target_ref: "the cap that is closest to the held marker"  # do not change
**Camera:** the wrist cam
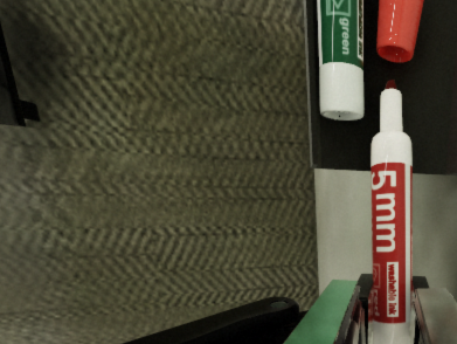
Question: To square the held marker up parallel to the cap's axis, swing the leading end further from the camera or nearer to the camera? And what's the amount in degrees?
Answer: Nearer, 10°
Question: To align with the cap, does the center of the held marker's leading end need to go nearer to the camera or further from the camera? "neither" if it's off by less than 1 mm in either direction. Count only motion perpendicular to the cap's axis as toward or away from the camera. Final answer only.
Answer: Further
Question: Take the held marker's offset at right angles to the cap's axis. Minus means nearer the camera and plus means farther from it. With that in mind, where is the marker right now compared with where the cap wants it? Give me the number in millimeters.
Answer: -5 mm
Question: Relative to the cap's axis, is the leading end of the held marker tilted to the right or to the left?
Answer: Left
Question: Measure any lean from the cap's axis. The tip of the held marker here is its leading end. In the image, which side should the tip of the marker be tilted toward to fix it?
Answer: Right
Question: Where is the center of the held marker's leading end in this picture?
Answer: [390, 80]
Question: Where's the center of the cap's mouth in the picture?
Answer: [394, 54]
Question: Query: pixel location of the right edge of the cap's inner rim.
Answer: [410, 57]
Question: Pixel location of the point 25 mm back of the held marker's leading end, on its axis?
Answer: [391, 143]
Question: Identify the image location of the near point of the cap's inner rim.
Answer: [395, 46]
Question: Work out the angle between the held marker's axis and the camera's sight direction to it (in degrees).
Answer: 62°
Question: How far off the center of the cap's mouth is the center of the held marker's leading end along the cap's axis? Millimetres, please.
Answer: 12 mm
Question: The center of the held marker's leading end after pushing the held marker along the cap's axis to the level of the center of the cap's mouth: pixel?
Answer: [394, 48]
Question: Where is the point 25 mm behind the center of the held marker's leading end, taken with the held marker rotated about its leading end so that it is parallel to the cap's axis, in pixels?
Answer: [382, 145]
